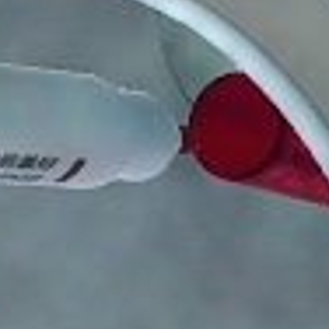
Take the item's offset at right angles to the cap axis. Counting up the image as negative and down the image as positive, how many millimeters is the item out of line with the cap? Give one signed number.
+4 mm

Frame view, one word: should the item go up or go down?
up

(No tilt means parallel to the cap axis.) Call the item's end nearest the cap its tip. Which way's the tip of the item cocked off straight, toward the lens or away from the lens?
Away

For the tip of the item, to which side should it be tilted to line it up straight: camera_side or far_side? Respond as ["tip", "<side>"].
["tip", "camera_side"]

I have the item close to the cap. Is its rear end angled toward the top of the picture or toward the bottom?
Bottom
